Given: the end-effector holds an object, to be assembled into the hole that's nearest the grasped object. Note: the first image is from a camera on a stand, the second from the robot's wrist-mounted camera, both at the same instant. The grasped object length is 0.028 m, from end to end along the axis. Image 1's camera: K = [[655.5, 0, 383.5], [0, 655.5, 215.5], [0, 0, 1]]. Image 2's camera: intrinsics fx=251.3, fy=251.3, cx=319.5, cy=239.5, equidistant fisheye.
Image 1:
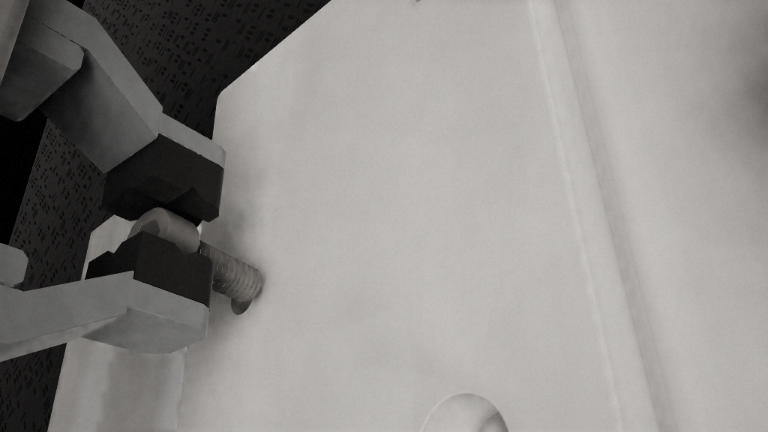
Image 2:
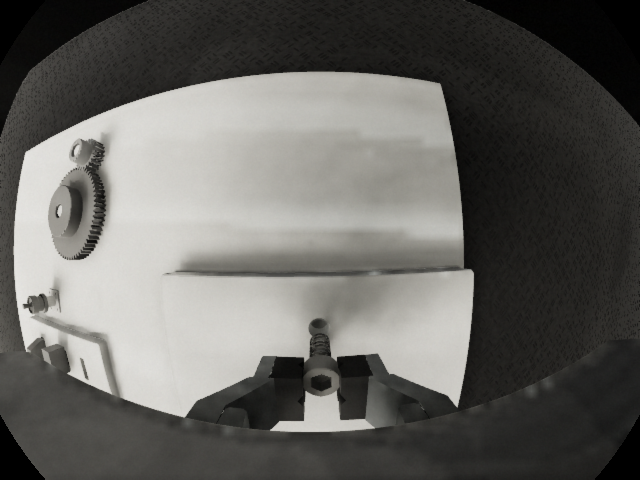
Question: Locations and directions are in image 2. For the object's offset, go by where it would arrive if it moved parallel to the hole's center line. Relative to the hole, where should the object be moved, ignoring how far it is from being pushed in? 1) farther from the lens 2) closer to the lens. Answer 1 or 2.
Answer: 2

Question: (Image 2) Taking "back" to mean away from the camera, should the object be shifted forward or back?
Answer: forward

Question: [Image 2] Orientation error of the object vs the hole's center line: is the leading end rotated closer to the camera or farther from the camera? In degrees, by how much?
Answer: closer, 10 degrees

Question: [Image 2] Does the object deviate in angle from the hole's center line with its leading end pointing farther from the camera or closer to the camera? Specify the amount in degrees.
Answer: closer, 10 degrees

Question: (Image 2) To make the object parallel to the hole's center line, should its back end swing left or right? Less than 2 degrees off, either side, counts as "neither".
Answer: neither
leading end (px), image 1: (248, 285)
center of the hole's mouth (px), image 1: (242, 295)
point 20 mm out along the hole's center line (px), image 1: (164, 269)
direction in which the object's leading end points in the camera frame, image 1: [0.55, 0.41, 0.72]
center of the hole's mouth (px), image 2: (319, 328)
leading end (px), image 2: (319, 341)
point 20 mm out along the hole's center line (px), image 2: (319, 345)
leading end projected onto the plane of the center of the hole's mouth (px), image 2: (319, 339)
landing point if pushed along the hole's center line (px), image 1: (255, 288)
